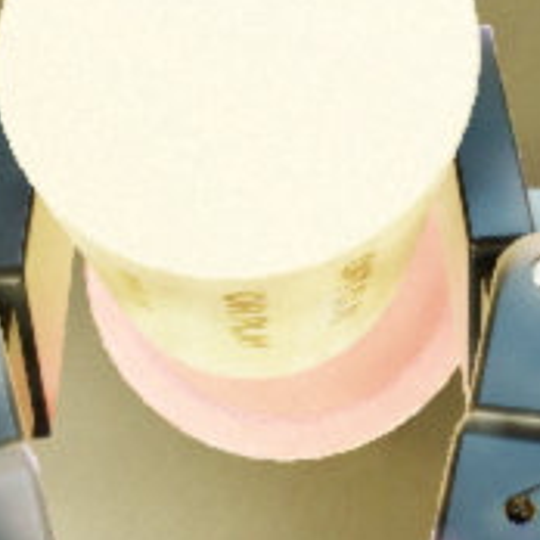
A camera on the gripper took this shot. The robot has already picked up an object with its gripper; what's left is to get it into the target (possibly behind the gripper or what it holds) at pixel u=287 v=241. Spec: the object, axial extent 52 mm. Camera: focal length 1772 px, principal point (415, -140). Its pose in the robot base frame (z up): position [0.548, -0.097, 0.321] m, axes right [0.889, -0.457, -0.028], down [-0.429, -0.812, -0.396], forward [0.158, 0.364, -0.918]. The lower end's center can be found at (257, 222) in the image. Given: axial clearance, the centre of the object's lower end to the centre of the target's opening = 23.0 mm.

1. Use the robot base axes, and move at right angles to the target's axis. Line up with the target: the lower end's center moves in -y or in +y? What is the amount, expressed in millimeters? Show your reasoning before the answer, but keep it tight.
Move right ≈ 1.4 mm, along [0.89, -0.46, 0.00]
Move down in the image ≈ -2.3 mm, along [-0.46, -0.89, 0.00]
y: 1.4 × -0.46 + -2.3 × -0.89 = 1.4 mm
Answer: +y, 1.4 mm

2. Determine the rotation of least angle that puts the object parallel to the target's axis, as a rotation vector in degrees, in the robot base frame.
[5, -7, 0]

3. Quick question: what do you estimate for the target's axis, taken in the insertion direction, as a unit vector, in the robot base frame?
[0.00, 0.00, -1.00]

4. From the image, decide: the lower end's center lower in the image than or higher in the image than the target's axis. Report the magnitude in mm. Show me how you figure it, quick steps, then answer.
Lower end at (257, 222), target at (287, 241)
Gap along the axis ≈ 23.0 mm
Pushed straight in, it lands at (277, 259)
Its miss has a component of 17.5 px down in the image
Scale that way ≈ 7.59 px/mm
Offset = 17.5 / 7.59 = 2.3 mm
Answer: lower, 2.3 mm

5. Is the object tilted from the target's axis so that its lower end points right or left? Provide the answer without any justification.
left

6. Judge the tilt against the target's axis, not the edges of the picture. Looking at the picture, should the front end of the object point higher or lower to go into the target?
higher

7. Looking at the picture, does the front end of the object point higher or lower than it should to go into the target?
lower

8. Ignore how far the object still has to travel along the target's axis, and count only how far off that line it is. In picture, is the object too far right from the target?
No

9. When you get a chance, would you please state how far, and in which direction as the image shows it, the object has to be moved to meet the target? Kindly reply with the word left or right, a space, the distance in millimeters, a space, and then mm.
right 1.4 mm

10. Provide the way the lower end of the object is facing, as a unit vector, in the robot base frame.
[-0.12, -0.08, -0.99]
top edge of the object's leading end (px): (263, 78)
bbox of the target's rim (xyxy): [115, 76, 458, 419]
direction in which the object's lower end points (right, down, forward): [-0.04, 0.51, 0.86]
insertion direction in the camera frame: [0.03, 0.40, 0.92]
